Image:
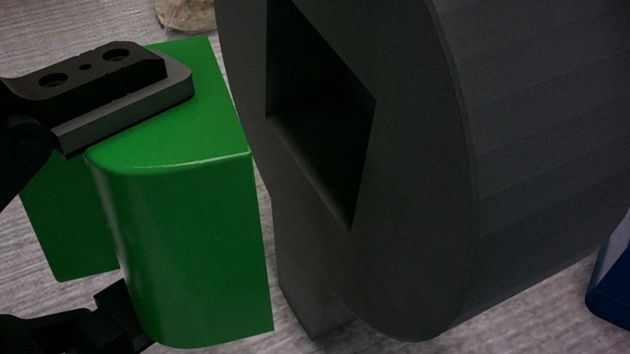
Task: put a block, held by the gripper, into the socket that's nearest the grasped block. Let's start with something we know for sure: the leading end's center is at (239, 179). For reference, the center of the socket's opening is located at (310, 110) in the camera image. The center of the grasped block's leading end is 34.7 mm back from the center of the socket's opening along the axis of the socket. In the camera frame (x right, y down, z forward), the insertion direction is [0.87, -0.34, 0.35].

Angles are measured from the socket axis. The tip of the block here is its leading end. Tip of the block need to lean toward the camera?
No
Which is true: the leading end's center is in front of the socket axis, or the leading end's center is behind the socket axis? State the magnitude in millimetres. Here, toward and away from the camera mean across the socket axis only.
in front, 16 mm
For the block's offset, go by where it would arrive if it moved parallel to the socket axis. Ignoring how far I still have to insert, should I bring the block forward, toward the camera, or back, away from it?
I should bring it back.
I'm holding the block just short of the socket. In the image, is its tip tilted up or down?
Down
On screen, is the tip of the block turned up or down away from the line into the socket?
down
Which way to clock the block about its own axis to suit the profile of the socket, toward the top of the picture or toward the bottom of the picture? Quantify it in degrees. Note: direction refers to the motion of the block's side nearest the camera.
down, 13°
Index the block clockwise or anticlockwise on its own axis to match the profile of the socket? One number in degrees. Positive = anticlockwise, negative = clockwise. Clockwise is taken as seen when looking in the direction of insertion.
-13
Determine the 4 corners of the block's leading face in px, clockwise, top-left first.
(206, 32), (251, 151), (274, 333), (232, 197)
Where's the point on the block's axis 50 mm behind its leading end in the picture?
(60, 217)
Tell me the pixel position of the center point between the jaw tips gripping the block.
(192, 177)
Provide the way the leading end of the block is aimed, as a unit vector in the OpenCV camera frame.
[0.96, -0.21, 0.19]
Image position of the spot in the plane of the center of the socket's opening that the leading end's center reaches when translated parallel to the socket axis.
(342, 141)
